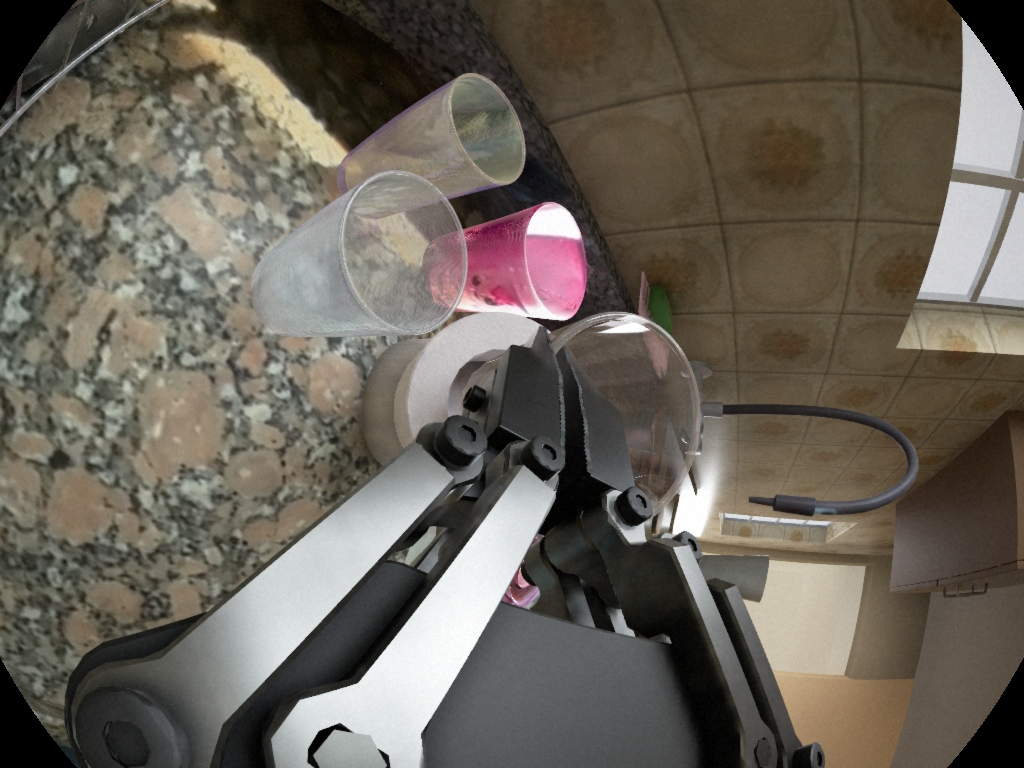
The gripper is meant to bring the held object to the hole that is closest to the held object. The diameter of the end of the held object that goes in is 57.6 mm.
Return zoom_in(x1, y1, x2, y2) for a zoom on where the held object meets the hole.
zoom_in(360, 210, 650, 500)
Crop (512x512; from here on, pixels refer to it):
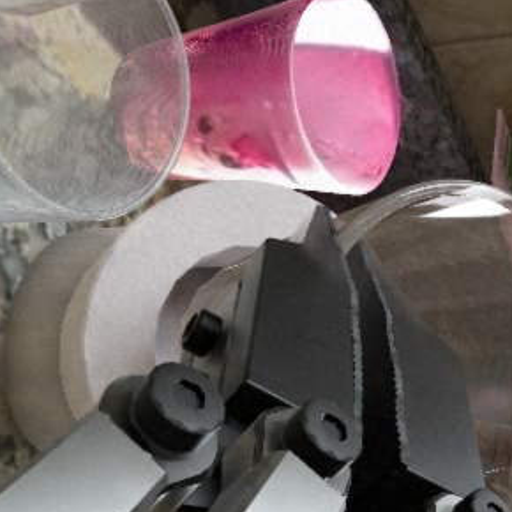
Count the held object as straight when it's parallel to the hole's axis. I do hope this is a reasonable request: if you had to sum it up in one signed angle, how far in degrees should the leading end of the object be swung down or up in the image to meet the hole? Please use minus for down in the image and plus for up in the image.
-5.8°
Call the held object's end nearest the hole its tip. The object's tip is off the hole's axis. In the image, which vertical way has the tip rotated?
Up
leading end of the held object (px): (261, 349)
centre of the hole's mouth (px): (255, 347)
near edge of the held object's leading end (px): (174, 359)
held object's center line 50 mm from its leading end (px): (347, 362)
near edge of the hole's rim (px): (154, 359)
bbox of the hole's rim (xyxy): [153, 246, 346, 449]
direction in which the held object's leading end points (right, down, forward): [-0.38, 0.00, 0.93]
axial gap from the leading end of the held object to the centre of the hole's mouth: 4.4 mm
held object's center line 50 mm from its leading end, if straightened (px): (348, 338)
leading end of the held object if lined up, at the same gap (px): (261, 346)
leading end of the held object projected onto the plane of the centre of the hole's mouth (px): (255, 349)
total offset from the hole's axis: 0.7 mm
